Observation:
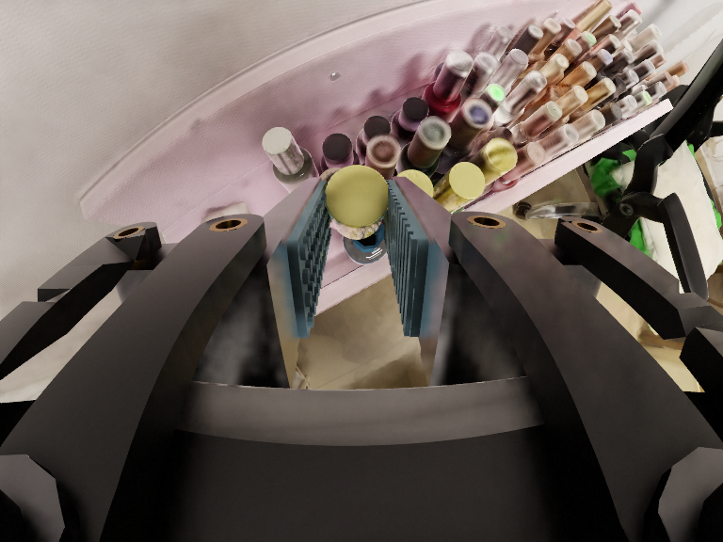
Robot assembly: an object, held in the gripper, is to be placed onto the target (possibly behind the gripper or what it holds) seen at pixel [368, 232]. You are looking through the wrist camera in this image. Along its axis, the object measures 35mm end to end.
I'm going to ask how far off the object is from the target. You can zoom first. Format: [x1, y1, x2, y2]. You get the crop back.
[300, 170, 400, 270]
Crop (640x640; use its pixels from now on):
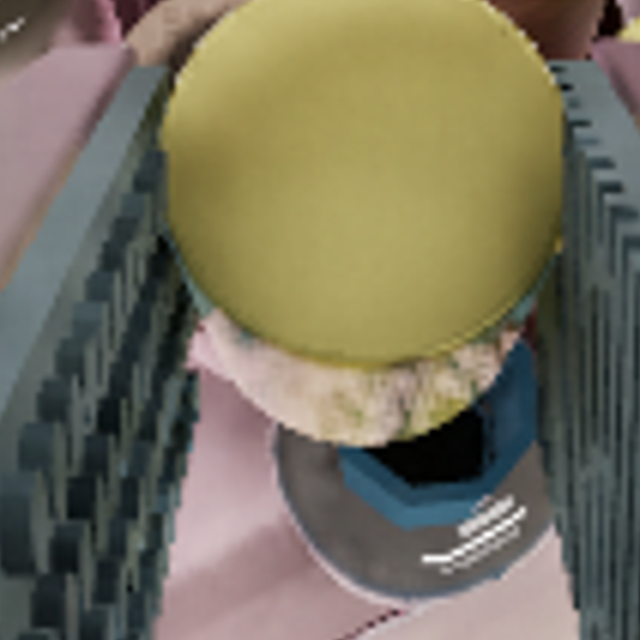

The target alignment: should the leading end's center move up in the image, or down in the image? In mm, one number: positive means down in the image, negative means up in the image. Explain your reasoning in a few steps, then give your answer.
Leading end at (362, 286), target at (435, 402)
Gap along the axis ≈ 19.5 mm
Pushed straight on, it lands at (363, 330)
Its miss has a component of 71.3 px up in the image
Scale that way ≈ 13.19 px/mm
Offset = 71.3 / 13.19 = 5.4 mm
So: 5.4

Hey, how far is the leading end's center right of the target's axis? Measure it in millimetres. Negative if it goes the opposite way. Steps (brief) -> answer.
Leading end at (362, 286), target at (435, 402)
Gap along the axis ≈ 19.5 mm
Pushed straight on, it lands at (363, 330)
Its miss has a component of 71.8 px left
Scale that way ≈ 13.35 px/mm
Offset = 71.8 / 13.35 = 5.4 mm
So: -5.4
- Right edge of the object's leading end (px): (522, 287)
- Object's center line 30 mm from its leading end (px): (365, 182)
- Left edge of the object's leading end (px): (202, 287)
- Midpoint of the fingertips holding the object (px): (366, 259)
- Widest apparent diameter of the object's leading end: 320 px
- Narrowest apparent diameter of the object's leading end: 311 px
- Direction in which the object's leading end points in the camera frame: [-0.02, 0.00, 1.00]
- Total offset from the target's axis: 7.6 mm
